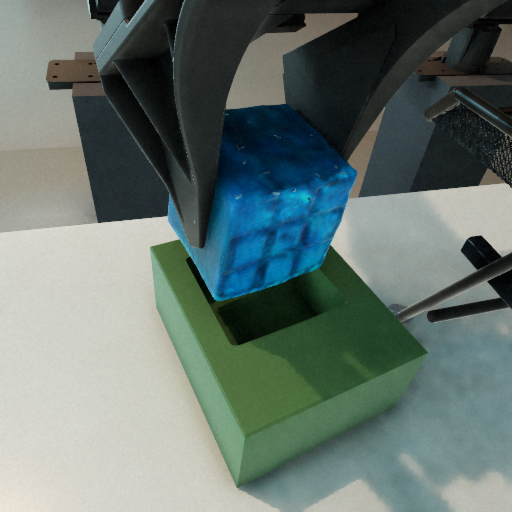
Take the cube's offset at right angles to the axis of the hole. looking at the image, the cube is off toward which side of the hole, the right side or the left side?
the left side
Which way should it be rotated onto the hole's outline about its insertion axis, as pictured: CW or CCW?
CW
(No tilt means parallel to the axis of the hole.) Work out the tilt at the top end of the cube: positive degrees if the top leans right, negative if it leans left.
+6°
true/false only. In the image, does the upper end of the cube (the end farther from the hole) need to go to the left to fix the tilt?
true
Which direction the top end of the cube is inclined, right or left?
It is inclined to the right.
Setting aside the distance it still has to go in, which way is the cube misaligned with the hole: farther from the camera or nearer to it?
Farther
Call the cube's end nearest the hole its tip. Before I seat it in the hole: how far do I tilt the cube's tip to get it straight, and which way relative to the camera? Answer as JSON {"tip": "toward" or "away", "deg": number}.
{"tip": "toward", "deg": 4}
